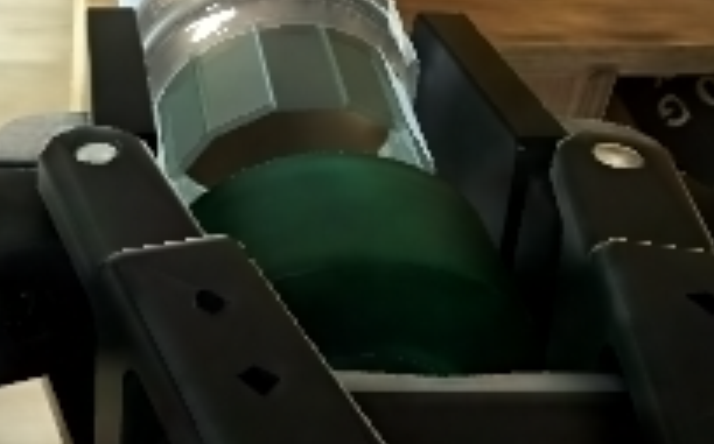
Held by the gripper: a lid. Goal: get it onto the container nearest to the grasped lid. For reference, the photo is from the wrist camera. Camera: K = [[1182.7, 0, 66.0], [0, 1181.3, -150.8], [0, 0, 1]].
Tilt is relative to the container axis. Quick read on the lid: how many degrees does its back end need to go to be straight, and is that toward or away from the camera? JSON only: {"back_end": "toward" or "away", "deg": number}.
{"back_end": "away", "deg": 5}
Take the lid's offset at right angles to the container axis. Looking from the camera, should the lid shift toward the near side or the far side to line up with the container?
Far side
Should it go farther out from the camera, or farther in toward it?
Farther out from the camera, 2.7 mm.
